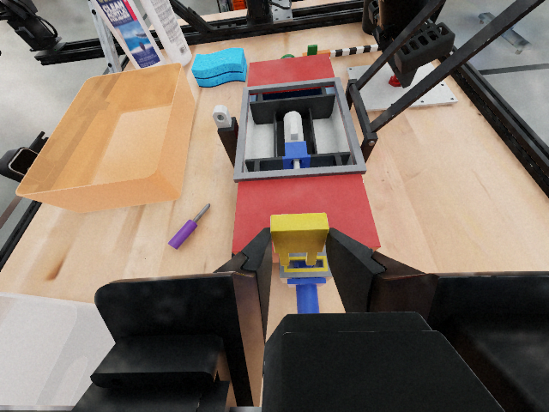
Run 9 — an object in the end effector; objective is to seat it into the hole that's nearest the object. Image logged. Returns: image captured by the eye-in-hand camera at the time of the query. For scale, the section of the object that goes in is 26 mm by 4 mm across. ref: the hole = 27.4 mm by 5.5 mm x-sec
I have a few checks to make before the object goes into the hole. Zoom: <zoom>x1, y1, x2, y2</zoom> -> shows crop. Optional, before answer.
<zoom>250, 200, 350, 300</zoom>
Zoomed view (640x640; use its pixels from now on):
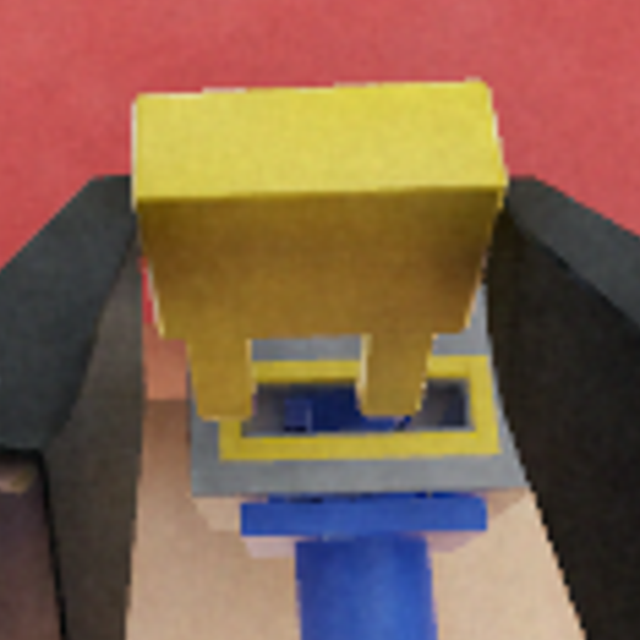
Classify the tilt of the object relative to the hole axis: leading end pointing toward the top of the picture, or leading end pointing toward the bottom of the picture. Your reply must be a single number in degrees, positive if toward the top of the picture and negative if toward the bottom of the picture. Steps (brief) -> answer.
Leading end at [306, 412]
50 mm back along its center line: [311, 203]
If it were straight, that would be at [312, 305]
The difference has a component of 104.7 px toward the top of the picture
At about 11.18 px/mm, that's 104.7 / 11.18 = 9.4 mm
Its tail end leans asin(9.4 / 50) = 11° that way, so its leading end points toward the bottom of the picture
So: -11
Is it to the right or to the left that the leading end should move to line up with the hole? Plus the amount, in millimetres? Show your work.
Leading end at [306, 412], hole at [355, 407]
Gap along the axis ≈ 4.7 mm
Pushed straight in, it lands at [305, 419]
Its miss has a component of 50.2 px to the left
Scale that way ≈ 8.06 px/mm
Offset = 50.2 / 8.06 = 6.2 mm
So: 6.2 mm right
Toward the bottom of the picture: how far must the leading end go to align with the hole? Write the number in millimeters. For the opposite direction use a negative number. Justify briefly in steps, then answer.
Leading end at [306, 412], hole at [355, 407]
Gap along the axis ≈ 4.7 mm
Pushed straight in, it lands at [305, 419]
Its miss has a component of 10.6 px toward the bottom of the picture
Scale that way ≈ 8.27 px/mm
Offset = 10.6 / 8.27 = 1.3 mm
So: -1.3
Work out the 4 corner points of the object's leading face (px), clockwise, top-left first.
[205, 404], [407, 400], [409, 420], [205, 424]
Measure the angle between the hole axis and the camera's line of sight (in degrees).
11
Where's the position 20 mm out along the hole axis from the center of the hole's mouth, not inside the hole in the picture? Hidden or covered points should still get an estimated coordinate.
[363, 374]
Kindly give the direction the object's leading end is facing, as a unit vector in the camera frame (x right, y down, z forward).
[0.09, 0.61, 0.78]
